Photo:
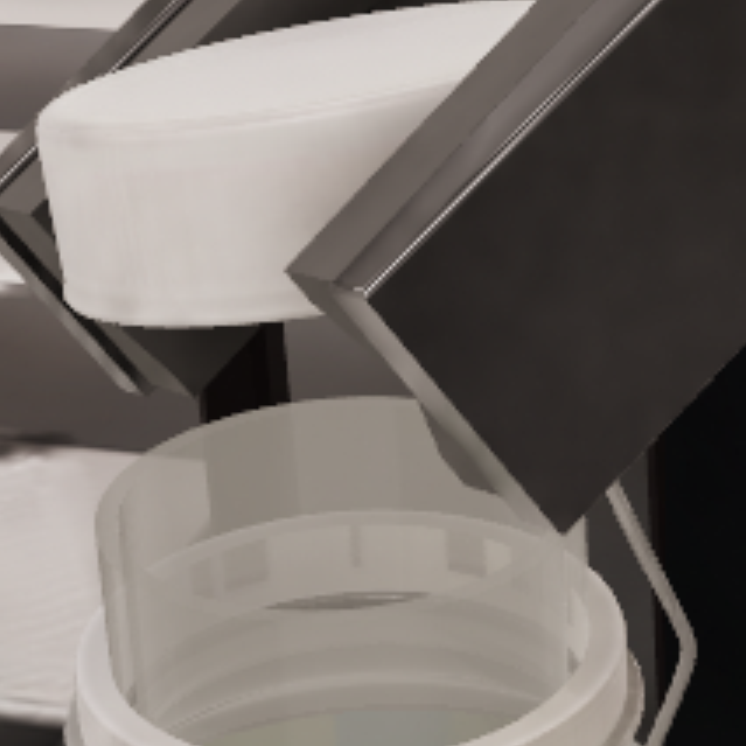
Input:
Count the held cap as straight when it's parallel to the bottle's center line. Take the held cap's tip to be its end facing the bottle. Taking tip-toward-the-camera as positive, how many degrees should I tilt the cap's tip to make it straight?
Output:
-10.0 degrees
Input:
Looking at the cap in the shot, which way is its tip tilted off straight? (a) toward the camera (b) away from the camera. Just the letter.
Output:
a
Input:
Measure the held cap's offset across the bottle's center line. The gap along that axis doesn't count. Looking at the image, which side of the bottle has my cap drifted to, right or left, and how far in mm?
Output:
Right, 2.6 mm
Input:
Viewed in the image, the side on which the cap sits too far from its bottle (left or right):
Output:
Right
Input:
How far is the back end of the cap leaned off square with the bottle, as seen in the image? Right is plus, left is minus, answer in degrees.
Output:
-6.2°
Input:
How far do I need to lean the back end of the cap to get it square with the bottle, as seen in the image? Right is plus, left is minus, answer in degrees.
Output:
6.2°
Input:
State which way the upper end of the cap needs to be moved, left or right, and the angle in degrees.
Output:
Right, 6.2 degrees
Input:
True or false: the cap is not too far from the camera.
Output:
False
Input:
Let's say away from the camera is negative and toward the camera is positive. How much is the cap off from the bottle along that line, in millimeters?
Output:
-1.3 mm
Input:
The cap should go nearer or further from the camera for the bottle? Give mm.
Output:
Nearer, 1.3 mm.
